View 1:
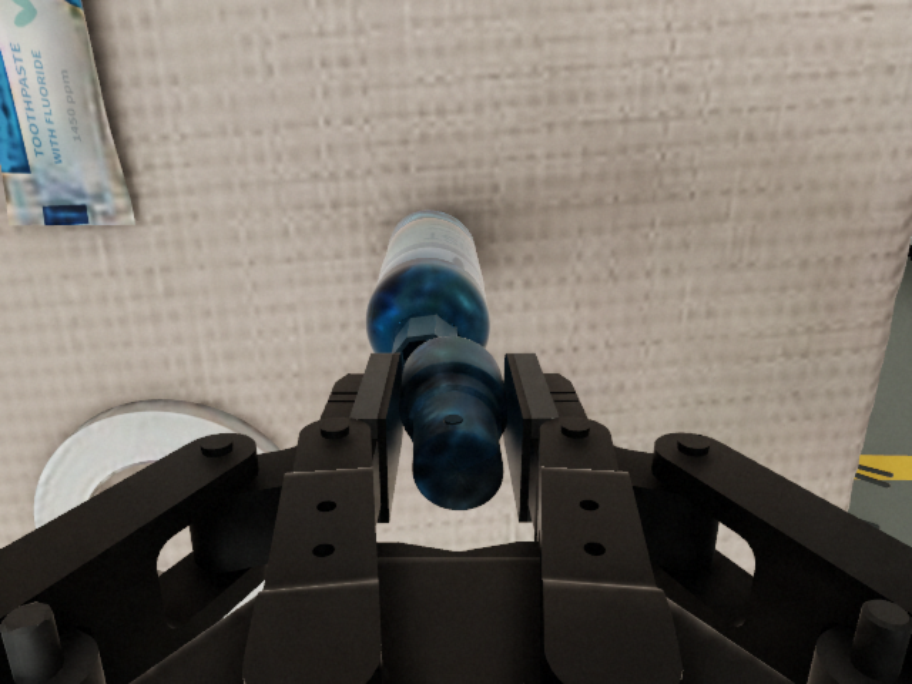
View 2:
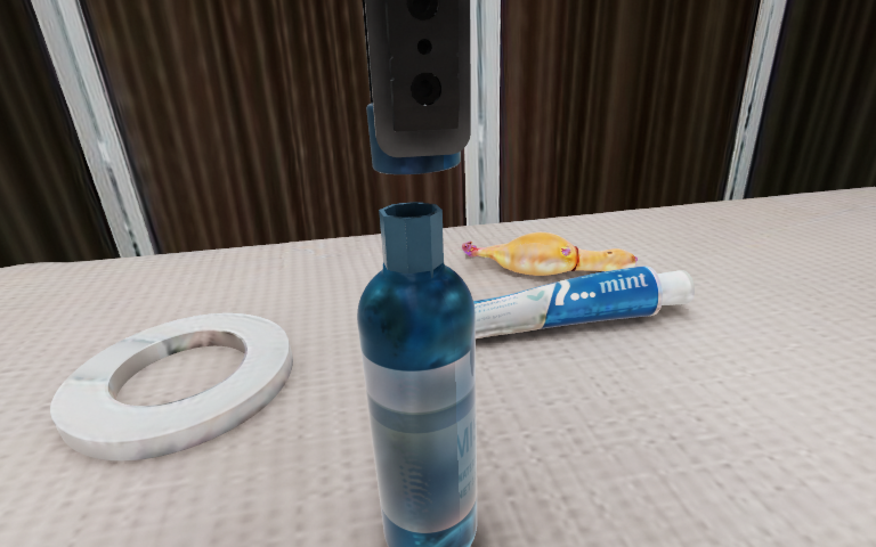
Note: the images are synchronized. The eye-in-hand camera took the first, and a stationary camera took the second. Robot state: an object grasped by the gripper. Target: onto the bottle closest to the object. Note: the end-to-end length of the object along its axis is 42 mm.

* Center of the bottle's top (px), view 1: (425, 367)
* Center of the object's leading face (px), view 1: (452, 381)
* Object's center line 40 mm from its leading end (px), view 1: (452, 467)
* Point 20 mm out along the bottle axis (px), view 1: (423, 399)
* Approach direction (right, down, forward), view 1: [-0.01, -0.34, 0.94]
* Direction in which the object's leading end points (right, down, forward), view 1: [-0.01, -0.35, 0.93]
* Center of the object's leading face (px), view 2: (417, 166)
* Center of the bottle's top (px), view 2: (410, 209)
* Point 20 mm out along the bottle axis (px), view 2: (405, 140)
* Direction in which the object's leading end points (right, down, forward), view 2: [0.05, 0.92, 0.39]
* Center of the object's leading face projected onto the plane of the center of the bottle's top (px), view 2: (419, 215)
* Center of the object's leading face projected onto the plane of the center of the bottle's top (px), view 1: (451, 360)
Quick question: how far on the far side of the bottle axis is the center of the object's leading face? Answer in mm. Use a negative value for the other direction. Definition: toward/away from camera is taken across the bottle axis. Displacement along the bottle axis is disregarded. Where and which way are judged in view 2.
-6.7
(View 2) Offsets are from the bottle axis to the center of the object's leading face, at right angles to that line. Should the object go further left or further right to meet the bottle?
left
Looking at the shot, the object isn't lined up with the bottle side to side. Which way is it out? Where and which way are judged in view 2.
Right
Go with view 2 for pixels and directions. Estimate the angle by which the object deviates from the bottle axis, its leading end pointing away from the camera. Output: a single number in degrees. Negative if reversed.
0
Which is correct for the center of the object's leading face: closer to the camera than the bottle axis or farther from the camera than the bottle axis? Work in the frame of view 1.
Closer
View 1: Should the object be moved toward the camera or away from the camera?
away from the camera
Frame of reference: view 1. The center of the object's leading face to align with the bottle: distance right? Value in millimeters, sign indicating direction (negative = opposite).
-6.9
